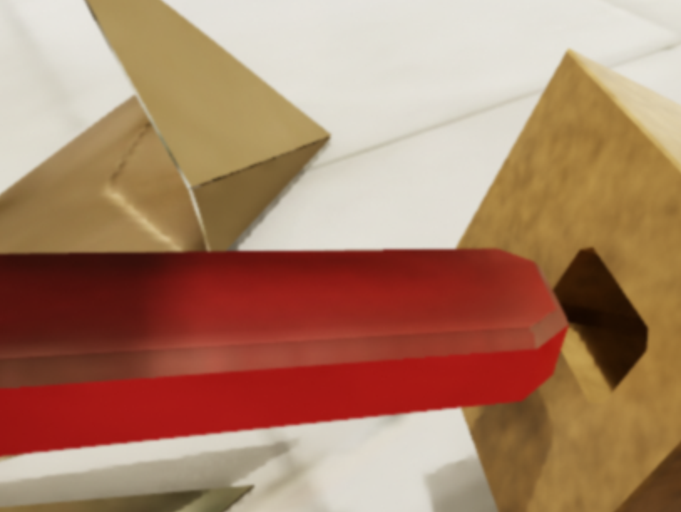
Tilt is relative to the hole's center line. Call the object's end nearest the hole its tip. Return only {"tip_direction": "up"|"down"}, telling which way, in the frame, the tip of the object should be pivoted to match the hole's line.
{"tip_direction": "down"}
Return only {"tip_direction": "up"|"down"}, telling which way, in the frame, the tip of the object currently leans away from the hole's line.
{"tip_direction": "up"}
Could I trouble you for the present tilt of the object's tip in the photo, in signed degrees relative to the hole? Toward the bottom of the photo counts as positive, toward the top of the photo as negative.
-12°
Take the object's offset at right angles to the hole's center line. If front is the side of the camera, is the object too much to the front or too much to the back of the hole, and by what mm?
Too much to the back, 3.0 mm.
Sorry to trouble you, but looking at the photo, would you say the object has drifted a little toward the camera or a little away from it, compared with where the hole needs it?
away
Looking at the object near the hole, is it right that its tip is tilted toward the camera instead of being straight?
Yes
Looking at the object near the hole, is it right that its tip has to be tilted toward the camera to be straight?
No
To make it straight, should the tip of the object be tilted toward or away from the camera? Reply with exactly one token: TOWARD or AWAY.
AWAY
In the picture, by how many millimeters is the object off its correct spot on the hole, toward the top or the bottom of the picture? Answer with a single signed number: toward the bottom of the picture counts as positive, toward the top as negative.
+0.8 mm
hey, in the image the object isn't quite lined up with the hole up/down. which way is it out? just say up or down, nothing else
down
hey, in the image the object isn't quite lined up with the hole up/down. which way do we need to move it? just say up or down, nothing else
up
